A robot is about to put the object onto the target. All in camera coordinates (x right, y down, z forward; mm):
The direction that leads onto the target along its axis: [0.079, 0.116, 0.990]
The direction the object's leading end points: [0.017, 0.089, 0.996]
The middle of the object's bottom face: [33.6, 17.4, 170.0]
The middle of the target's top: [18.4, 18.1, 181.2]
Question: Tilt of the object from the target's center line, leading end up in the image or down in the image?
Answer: up

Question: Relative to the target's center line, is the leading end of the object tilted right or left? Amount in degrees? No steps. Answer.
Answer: left, 4°

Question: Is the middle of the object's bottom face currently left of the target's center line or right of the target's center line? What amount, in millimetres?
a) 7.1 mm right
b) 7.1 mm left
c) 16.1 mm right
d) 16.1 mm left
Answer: c

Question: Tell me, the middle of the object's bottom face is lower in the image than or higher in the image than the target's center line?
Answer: lower
